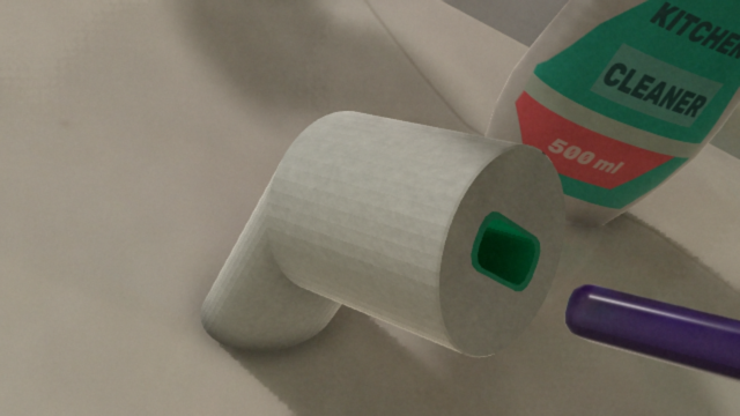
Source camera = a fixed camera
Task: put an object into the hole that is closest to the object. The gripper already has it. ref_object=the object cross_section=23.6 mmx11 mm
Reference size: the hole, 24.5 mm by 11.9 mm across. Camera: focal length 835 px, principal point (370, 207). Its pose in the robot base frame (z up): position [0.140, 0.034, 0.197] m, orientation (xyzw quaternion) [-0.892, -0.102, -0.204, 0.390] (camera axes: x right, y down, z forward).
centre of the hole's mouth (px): (507, 253)
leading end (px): (572, 309)
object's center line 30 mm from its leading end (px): (723, 348)
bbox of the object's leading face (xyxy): [559, 284, 584, 332]
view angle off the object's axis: 78.4°
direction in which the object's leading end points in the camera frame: [-0.87, -0.20, 0.44]

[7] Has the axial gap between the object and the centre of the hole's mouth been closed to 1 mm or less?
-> no
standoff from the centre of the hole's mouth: 23 mm

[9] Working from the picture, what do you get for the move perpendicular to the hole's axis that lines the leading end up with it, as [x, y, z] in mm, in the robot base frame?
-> [4.8, 7.7, 3.7]

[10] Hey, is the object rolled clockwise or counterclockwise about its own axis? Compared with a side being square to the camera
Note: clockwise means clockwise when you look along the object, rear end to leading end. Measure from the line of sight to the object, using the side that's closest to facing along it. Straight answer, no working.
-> clockwise

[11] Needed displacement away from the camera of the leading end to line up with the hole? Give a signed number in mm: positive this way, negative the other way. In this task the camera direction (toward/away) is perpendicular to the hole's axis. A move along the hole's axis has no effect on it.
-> 6

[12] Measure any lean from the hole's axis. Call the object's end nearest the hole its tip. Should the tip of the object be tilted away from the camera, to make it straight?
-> Yes

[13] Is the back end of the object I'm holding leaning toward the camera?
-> No.

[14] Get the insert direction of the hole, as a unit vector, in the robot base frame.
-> [-0.53, 0.61, -0.58]
